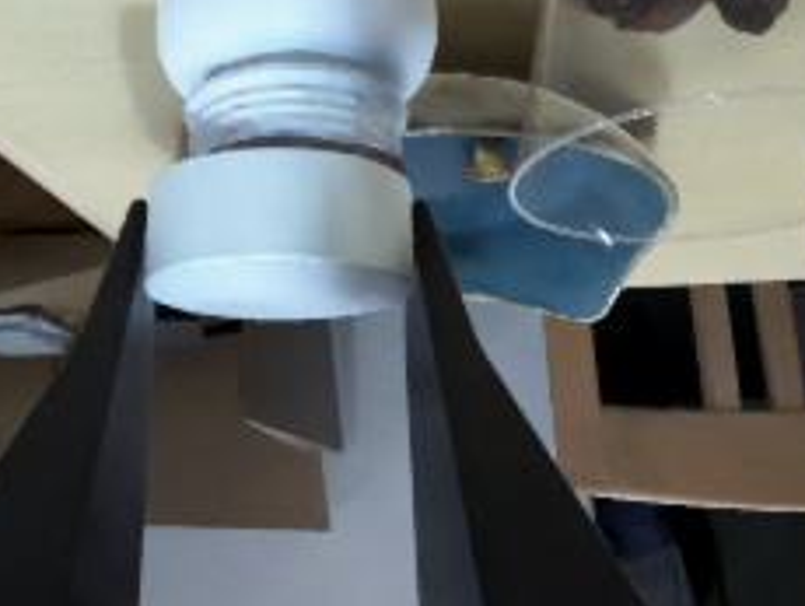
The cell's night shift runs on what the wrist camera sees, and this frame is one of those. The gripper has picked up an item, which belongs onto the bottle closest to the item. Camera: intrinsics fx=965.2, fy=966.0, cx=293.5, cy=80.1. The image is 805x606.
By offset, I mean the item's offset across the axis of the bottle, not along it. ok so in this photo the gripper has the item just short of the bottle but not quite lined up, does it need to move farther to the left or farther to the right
farther to the right

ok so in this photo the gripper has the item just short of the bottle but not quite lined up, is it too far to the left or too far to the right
too far to the left

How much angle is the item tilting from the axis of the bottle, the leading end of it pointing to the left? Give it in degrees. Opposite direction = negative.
0

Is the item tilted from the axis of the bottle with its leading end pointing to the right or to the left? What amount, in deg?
0°

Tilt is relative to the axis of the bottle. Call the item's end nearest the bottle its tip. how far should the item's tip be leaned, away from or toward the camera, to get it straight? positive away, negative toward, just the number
+2°

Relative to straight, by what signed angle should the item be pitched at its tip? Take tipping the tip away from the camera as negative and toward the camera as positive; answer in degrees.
-2°
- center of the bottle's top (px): (296, 182)
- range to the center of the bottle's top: 16.4 cm
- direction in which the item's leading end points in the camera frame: [0.00, -0.91, 0.42]
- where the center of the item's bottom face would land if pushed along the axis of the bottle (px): (280, 186)
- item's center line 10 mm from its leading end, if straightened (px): (278, 250)
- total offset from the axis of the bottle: 3 mm
